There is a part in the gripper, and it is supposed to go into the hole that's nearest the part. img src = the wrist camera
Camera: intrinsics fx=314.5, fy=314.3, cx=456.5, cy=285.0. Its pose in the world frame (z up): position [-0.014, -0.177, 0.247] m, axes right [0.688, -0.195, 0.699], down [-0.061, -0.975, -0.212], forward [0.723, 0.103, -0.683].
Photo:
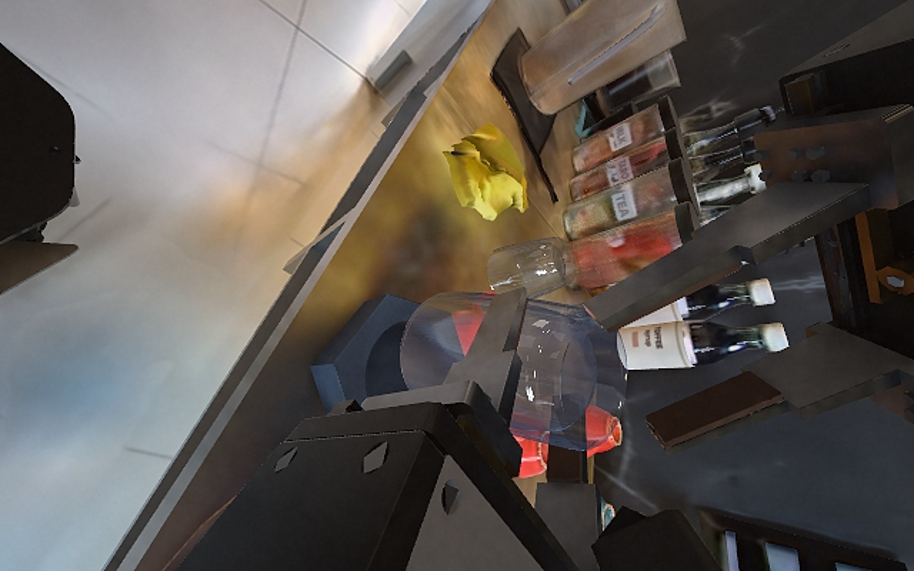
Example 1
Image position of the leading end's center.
(451, 349)
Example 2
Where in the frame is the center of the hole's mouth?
(415, 374)
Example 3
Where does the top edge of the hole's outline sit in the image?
(413, 320)
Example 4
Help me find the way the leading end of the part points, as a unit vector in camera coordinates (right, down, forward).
[-0.60, 0.04, 0.80]
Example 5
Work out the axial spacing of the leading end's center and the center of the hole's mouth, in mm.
35.5 mm
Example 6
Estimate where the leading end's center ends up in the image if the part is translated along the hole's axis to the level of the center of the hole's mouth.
(418, 352)
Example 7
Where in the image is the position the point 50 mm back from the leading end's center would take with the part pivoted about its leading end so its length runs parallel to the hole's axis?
(511, 342)
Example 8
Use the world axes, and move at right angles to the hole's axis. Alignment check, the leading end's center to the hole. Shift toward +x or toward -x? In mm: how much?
-x, 6.8 mm
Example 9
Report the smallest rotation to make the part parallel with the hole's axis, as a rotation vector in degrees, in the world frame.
[-9, 10, 0]
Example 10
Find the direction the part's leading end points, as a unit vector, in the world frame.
[0.17, 0.16, -0.97]
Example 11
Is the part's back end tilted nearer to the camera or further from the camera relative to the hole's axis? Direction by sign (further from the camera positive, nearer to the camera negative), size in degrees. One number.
-8
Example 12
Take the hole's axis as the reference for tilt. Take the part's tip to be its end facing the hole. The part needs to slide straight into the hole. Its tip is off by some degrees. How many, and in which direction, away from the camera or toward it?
8 degrees, away from the camera.
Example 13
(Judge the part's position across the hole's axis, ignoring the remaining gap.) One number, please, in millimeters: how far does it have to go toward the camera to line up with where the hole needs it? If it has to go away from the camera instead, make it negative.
+4.0 mm
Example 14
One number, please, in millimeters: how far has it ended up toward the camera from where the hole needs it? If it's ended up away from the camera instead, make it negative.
-4.0 mm
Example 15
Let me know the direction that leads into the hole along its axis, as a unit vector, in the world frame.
[0.00, 0.00, -1.00]
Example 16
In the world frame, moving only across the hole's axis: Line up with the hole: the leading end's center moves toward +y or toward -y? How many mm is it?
-y, 14.8 mm
